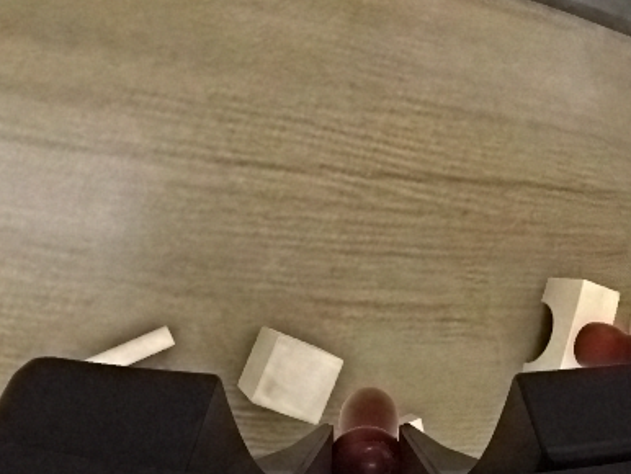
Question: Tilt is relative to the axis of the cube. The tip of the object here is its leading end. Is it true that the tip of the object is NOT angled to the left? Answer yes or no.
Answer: yes
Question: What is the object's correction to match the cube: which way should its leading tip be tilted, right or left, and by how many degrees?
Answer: Left, 24 degrees
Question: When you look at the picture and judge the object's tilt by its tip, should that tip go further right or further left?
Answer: The tip should go further left.
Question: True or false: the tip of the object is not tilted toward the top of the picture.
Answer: True
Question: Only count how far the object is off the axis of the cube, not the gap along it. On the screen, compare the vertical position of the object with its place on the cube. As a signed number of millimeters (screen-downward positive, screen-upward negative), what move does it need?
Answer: -3 mm
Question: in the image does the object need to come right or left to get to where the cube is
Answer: left
